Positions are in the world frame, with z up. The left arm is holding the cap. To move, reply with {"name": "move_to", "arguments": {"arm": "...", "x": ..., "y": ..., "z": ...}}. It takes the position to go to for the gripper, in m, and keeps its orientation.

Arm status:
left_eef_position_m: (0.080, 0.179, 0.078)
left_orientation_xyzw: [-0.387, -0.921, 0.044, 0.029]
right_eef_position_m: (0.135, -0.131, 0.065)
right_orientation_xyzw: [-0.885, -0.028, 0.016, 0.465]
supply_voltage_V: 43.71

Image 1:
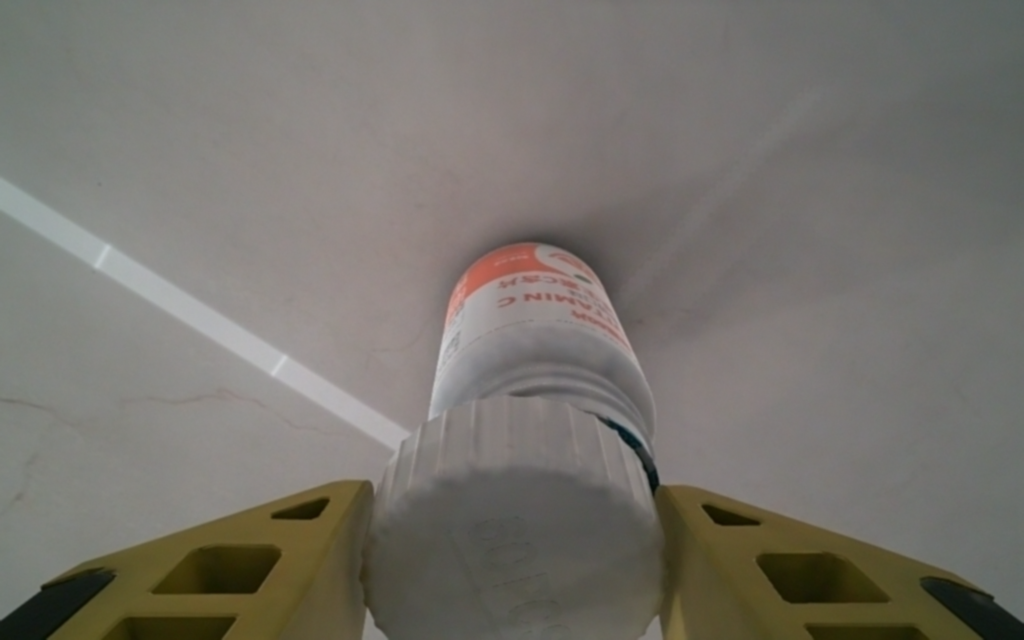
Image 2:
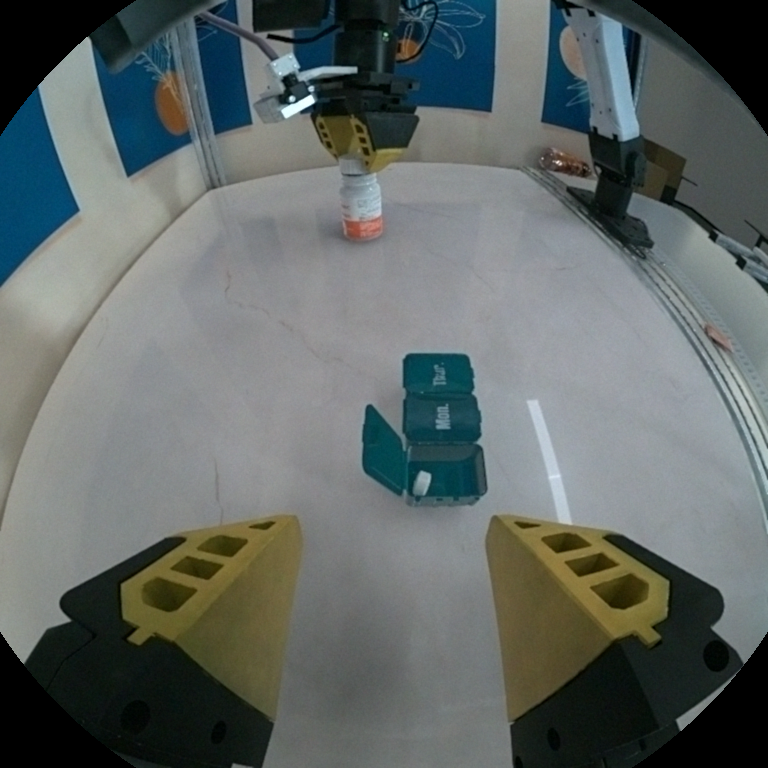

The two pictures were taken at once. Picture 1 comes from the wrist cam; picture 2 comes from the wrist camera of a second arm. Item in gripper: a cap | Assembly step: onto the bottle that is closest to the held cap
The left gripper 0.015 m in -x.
{"name": "move_to", "arguments": {"arm": "left", "x": 0.065, "y": 0.179, "z": 0.078}}
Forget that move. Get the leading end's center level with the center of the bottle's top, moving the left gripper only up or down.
{"name": "move_to", "arguments": {"arm": "left", "x": 0.080, "y": 0.179, "z": 0.075}}
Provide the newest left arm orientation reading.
[-0.387, -0.921, 0.044, 0.029]
